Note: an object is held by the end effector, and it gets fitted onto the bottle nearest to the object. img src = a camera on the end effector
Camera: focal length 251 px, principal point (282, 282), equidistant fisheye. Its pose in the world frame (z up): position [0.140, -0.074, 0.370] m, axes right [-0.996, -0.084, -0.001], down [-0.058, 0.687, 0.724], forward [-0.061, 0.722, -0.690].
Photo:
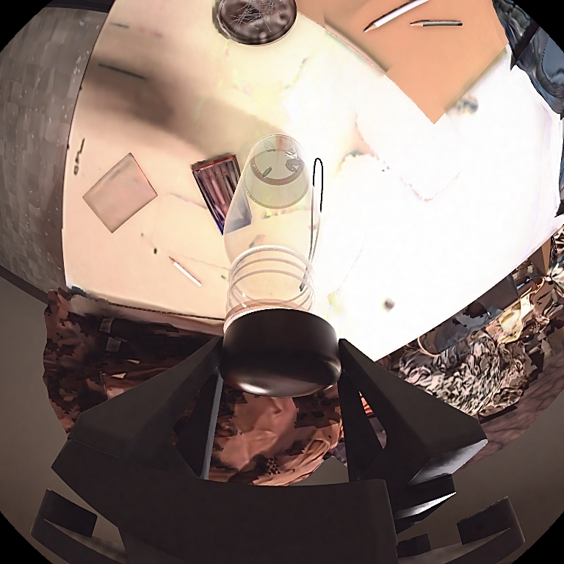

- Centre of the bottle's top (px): (269, 335)
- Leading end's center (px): (280, 341)
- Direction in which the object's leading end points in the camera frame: [0.01, -0.73, 0.69]
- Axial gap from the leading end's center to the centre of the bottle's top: 5.3 mm
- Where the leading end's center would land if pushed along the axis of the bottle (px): (280, 332)
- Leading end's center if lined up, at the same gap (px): (269, 344)

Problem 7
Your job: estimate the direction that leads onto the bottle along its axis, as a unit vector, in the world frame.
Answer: [0.00, 0.00, -1.00]

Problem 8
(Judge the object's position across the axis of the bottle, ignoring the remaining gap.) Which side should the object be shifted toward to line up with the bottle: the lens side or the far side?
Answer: the far side

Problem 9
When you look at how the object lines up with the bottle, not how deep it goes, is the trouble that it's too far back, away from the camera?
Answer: No

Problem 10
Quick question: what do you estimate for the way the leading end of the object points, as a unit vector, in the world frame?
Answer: [-0.01, 0.00, -1.00]

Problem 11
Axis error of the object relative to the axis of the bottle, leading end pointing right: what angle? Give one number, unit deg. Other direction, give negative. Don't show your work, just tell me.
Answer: +1

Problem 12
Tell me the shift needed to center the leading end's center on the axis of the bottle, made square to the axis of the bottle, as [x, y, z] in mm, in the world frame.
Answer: [5.4, 3.1, 0.0]
